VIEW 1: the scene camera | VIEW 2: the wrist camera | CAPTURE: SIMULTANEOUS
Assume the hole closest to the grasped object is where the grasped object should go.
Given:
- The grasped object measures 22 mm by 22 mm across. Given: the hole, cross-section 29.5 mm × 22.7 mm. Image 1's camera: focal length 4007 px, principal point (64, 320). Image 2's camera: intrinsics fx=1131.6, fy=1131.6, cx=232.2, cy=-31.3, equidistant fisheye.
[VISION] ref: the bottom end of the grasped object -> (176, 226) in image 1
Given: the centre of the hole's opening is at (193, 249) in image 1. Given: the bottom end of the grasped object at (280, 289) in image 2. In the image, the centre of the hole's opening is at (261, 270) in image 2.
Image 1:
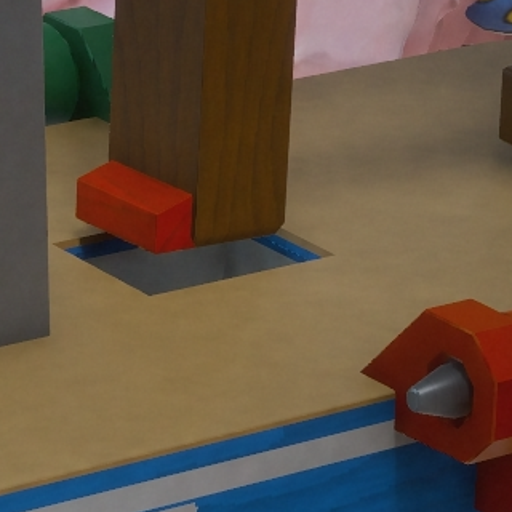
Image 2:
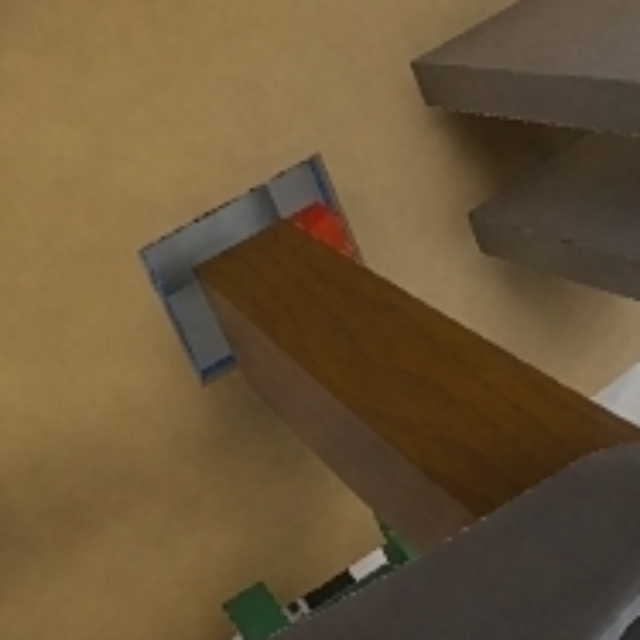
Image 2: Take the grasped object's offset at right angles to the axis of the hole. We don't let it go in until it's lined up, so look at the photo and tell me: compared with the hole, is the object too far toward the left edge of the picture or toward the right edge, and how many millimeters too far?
Toward the right edge, 2 mm

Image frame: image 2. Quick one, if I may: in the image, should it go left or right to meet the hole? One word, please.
left

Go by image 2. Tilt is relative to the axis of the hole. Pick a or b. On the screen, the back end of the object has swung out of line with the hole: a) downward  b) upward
a

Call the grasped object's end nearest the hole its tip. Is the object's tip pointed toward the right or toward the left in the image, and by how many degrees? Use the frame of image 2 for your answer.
Toward the right, 1.8°

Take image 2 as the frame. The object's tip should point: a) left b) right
a

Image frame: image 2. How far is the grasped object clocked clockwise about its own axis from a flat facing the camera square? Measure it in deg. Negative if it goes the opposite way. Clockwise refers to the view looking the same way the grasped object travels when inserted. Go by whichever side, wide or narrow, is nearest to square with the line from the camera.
24.8

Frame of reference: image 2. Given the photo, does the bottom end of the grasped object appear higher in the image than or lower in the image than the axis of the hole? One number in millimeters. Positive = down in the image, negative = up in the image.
3
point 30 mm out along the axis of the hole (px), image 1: (198, 47)
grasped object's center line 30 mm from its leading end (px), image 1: (186, 22)
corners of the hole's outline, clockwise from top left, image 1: (54, 243), (234, 206), (333, 254), (150, 295)
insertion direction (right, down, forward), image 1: [-0.01, 0.93, 0.36]
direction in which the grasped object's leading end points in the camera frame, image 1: [-0.04, 0.95, 0.31]
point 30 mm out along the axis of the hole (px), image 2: (352, 324)
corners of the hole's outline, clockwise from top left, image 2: (138, 251), (318, 153), (372, 285), (203, 385)
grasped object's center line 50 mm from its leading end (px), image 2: (448, 415)
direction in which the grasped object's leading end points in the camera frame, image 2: [-0.34, -0.04, 0.94]
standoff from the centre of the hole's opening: 3 mm
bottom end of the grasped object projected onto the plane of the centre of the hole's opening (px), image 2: (273, 285)
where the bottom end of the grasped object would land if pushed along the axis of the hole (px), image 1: (176, 244)
